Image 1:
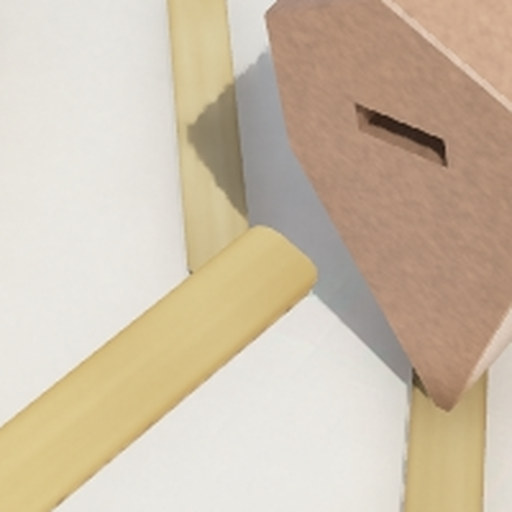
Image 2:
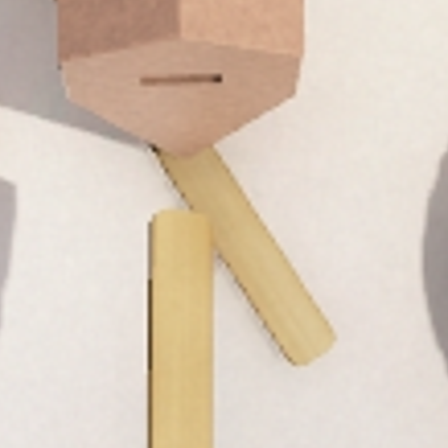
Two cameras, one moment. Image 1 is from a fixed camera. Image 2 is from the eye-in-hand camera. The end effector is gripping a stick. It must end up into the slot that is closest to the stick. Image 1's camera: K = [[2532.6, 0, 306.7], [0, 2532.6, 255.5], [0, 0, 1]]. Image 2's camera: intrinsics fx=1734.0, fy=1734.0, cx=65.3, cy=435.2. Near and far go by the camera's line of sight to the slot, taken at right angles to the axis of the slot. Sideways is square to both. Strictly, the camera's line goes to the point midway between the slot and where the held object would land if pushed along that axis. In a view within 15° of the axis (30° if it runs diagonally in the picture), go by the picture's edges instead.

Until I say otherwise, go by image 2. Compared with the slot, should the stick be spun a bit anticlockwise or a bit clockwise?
anticlockwise
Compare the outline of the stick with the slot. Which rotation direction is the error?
Clockwise
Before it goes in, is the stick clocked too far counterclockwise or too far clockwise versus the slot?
clockwise
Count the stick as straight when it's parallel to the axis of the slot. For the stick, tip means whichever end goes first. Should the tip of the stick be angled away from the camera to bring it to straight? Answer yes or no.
no
